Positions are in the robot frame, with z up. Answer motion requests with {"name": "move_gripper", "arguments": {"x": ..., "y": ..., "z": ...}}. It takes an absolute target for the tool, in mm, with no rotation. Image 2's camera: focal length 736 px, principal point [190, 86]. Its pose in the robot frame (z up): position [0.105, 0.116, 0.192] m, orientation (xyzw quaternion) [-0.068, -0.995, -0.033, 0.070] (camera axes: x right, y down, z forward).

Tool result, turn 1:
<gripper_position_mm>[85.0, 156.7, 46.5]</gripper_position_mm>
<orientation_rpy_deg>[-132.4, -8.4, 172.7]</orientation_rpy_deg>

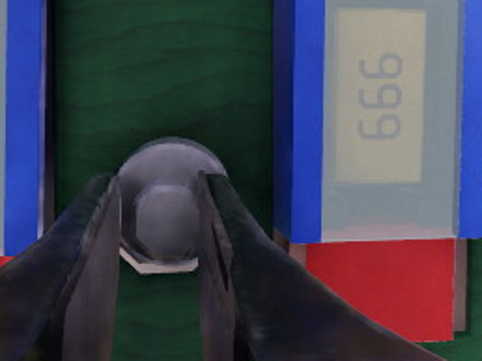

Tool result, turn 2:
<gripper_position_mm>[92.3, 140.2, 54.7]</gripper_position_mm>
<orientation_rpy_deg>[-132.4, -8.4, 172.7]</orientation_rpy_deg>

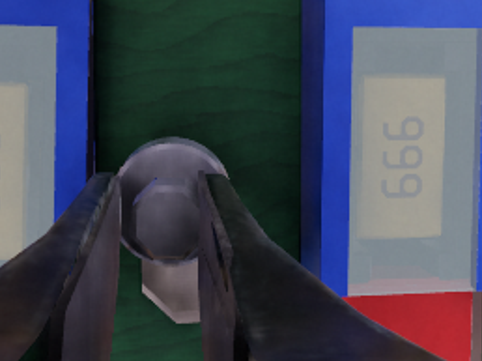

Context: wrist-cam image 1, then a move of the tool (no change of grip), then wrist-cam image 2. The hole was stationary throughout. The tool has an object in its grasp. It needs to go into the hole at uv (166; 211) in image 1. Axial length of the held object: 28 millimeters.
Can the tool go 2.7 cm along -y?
{"name": "move_gripper", "arguments": {"x": 92.3, "y": 113.2, "z": 54.7}}
